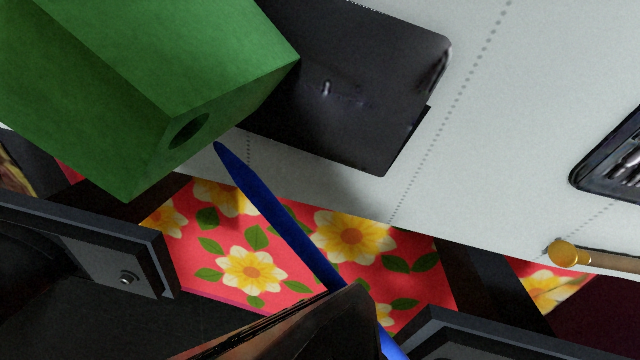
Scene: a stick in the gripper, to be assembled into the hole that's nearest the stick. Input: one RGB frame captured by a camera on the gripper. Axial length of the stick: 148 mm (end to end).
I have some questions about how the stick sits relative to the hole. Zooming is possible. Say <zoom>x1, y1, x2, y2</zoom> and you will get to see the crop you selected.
<zoom>160, 50, 360, 250</zoom>
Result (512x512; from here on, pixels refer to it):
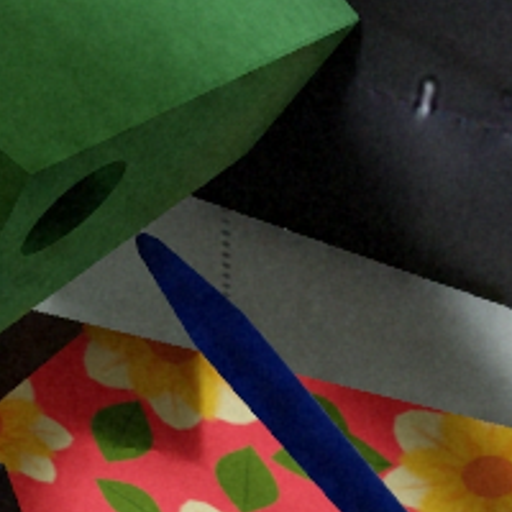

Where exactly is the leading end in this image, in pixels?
[139, 234]

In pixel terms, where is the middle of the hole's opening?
[76, 207]

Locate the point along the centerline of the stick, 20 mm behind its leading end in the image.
[262, 380]

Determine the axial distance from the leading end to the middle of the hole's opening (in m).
0.0040 m

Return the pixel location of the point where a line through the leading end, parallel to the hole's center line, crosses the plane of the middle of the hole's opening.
[106, 206]

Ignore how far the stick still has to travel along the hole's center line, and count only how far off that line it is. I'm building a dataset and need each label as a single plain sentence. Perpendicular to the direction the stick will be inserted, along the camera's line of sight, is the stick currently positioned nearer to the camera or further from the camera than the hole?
It is positioned further from the camera.

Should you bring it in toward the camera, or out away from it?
In toward the camera

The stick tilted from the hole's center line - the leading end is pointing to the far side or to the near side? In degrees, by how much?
0 degrees

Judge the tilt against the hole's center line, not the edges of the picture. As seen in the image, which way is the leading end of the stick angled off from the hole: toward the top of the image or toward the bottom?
top

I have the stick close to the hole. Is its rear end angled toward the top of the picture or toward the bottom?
Bottom

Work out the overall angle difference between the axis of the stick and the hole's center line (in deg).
9 degrees
